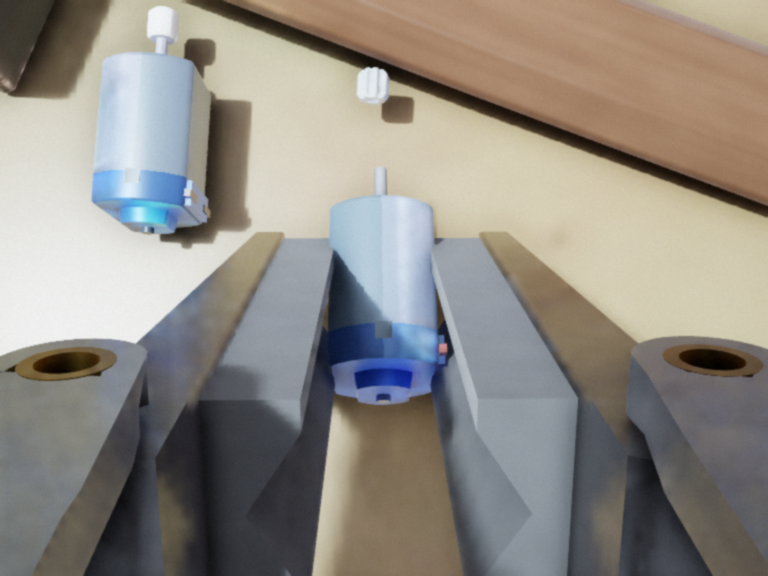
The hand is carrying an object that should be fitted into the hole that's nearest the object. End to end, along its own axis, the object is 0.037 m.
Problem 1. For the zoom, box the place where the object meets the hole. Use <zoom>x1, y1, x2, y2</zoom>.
<zoom>180, 0, 620, 440</zoom>
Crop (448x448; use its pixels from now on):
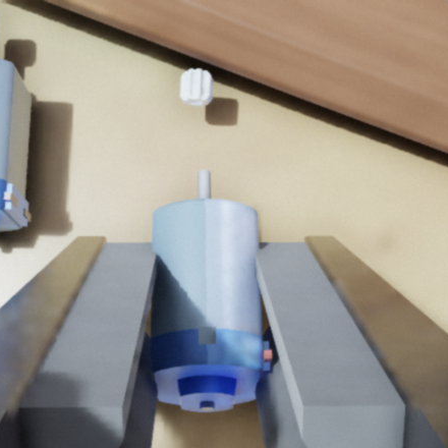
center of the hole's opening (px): [195, 102]
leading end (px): [204, 171]
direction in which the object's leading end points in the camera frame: [-0.01, -0.92, 0.40]
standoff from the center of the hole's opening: 14.2 mm
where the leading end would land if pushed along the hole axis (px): [208, 82]
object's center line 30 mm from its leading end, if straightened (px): [193, 371]
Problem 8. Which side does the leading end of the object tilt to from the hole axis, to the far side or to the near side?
far side
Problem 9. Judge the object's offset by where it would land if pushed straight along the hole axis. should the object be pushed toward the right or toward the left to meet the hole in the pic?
toward the left
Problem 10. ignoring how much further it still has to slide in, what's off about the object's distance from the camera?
it's too close
